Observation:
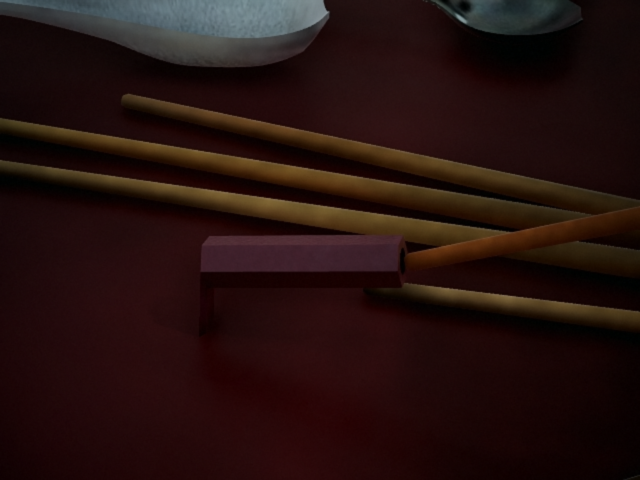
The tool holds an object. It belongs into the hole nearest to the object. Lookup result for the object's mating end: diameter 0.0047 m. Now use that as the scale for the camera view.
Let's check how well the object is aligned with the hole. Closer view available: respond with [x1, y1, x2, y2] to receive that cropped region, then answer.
[360, 180, 520, 340]
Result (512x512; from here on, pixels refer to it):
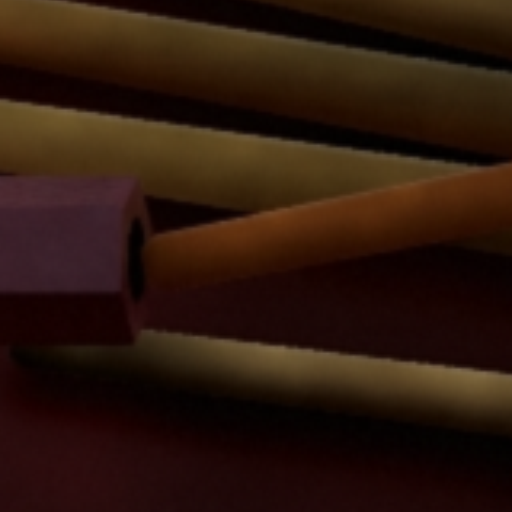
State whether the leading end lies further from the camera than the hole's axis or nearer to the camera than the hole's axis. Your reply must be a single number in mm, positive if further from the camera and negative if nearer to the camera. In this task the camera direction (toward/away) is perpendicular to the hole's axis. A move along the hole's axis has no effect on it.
0.4
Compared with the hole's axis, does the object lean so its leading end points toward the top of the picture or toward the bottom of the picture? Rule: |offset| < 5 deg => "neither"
Down
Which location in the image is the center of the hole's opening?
(136, 260)
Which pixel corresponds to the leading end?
(146, 266)
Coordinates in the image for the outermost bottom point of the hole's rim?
(136, 304)
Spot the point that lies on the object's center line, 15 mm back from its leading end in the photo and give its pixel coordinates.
(344, 227)
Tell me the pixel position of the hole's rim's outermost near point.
(127, 260)
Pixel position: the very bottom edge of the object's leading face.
(152, 295)
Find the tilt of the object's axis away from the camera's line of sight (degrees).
77
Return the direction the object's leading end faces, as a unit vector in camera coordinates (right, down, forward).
[-0.95, 0.19, 0.26]
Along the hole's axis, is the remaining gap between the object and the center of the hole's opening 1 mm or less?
Yes
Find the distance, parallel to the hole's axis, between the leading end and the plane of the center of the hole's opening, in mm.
0.7 mm
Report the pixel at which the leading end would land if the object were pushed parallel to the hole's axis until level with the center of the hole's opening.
(137, 266)
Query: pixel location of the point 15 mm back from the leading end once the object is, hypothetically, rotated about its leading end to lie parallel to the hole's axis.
(349, 265)
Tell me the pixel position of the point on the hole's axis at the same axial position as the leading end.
(145, 260)
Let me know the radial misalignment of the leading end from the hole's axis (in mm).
0.6
